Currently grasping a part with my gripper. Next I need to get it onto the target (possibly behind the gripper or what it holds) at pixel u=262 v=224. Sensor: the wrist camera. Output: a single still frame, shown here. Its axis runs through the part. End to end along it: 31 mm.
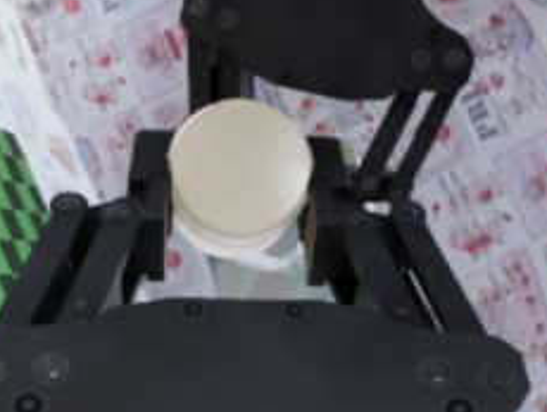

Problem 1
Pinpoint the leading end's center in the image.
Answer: (232, 197)
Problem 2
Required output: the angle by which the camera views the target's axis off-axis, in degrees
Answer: 10°
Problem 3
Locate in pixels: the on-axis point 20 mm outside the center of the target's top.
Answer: (247, 225)
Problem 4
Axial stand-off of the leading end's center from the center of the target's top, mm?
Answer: Unclear from nearly end-on: probably 2 to 23 mm. A look from the side would settle it.
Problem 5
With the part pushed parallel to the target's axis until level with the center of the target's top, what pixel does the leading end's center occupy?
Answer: (243, 199)
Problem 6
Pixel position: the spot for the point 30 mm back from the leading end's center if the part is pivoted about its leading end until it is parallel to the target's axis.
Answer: (201, 194)
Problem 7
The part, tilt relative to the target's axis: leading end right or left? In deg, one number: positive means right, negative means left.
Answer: -15
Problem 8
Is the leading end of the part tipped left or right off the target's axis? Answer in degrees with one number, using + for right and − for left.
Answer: -15
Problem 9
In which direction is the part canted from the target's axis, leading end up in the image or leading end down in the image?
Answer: down
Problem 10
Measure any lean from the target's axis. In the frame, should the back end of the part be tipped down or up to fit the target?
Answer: down
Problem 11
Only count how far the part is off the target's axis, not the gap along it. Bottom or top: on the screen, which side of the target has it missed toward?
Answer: top
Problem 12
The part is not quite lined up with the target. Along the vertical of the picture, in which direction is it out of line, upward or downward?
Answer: Upward
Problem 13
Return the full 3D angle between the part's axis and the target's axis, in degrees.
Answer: 19°
